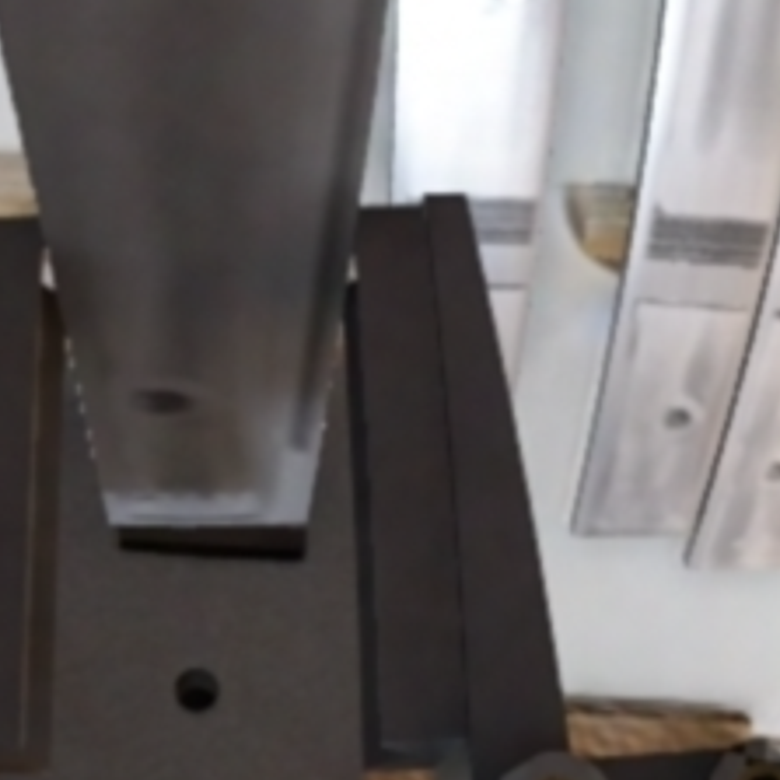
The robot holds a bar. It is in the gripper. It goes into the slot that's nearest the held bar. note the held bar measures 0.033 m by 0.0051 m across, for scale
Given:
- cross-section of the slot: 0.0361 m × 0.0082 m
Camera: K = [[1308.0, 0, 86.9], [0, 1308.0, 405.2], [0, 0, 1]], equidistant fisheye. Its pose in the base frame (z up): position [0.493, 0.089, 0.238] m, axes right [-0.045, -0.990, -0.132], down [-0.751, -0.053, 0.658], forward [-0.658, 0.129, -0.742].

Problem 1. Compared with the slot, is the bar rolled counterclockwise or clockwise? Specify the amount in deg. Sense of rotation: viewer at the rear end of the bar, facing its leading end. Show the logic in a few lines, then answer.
Across its leading end, its midline runs from (108, 511) to (307, 509)
Matched to the slot, that would run from (108, 504) to (307, 516)
So it's rolled about 5° counterclockwise
=> 5 degrees counterclockwise
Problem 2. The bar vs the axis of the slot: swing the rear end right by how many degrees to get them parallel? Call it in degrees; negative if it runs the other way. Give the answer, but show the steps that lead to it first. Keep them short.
Leading end at (207, 510)
50 mm back along its center line: (204, 377)
If it were straight, that would be at (203, 379)
The difference has a component of 0.9 px right
At about 7.66 px/mm, that's 0.9 / 7.66 = 0.1 mm
Its rear end leans asin(0.1 / 50) = 0° that way
=> 0
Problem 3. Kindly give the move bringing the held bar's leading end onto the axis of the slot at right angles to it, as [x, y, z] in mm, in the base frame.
[1.4, 0.3, -3.2]
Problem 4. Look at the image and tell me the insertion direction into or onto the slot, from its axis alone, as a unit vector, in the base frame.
[-0.91, 0.00, -0.41]
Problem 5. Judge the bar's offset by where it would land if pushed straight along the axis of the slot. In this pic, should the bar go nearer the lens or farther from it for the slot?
Farther
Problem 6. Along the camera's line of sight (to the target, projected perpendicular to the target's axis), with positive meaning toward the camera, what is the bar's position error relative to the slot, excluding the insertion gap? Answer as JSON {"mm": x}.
{"mm": 3.5}
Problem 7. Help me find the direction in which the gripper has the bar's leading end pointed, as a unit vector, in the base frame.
[-0.91, 0.00, -0.41]
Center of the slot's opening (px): (208, 537)
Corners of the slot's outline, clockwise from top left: (113, 510), (307, 522), (305, 564), (109, 552)
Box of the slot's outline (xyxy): [109, 510, 307, 564]
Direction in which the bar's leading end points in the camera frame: [0.09, 0.42, 0.90]
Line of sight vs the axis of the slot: 19 degrees
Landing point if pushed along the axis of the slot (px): (209, 555)
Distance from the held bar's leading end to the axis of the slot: 3.5 mm
